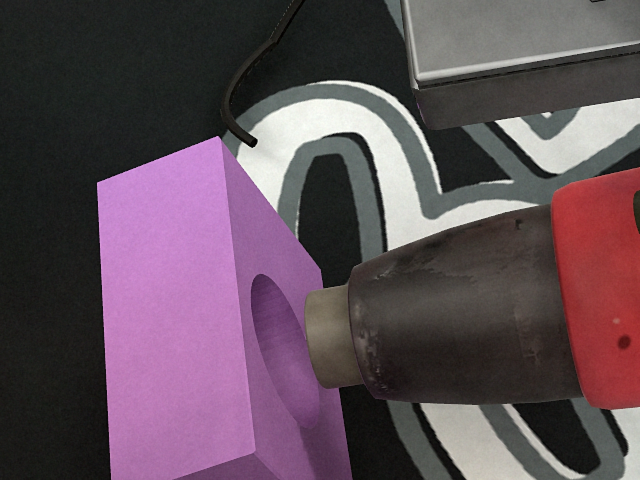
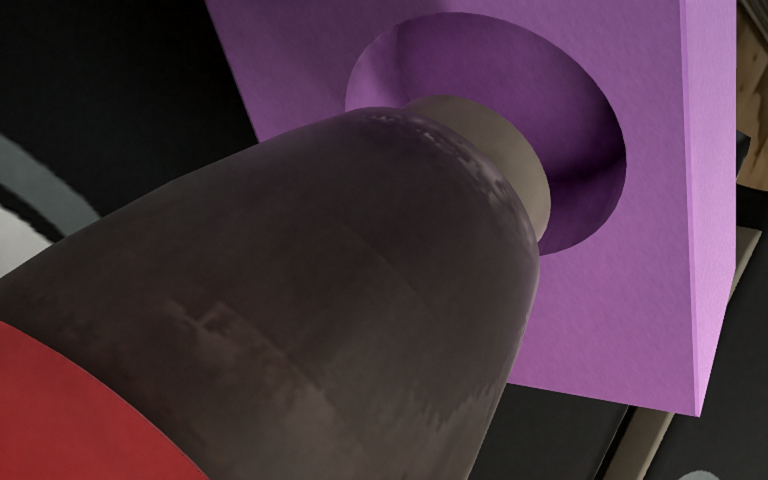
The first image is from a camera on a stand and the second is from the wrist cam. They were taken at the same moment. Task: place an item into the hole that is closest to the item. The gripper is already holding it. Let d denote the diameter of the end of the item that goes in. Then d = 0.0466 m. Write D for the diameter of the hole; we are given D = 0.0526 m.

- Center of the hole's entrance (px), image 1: [286, 350]
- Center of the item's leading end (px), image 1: [317, 340]
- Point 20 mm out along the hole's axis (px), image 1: [342, 331]
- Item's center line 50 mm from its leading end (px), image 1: [470, 315]
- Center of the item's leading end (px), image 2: [465, 179]
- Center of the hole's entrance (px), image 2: [478, 146]
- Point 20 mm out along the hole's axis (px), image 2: [436, 216]
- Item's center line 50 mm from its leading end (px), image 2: [282, 365]
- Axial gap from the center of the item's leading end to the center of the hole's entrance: 11.9 mm
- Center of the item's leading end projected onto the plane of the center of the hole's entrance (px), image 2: [488, 138]
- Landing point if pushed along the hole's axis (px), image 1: [283, 351]

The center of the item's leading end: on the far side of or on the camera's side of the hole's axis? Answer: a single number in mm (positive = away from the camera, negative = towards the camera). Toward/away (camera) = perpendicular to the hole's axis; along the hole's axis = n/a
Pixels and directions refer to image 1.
-3.0

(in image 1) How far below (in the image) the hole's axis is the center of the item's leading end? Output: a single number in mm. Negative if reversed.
0.1

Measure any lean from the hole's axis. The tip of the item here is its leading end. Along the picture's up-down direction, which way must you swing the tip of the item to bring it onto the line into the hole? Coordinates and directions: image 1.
Downward

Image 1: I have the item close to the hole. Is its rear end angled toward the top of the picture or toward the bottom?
Bottom

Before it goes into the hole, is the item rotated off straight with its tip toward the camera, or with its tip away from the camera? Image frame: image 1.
It's rotated with its tip toward the camera.

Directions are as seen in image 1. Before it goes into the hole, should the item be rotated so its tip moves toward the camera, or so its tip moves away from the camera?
It should be rotated so its tip moves away from the camera.
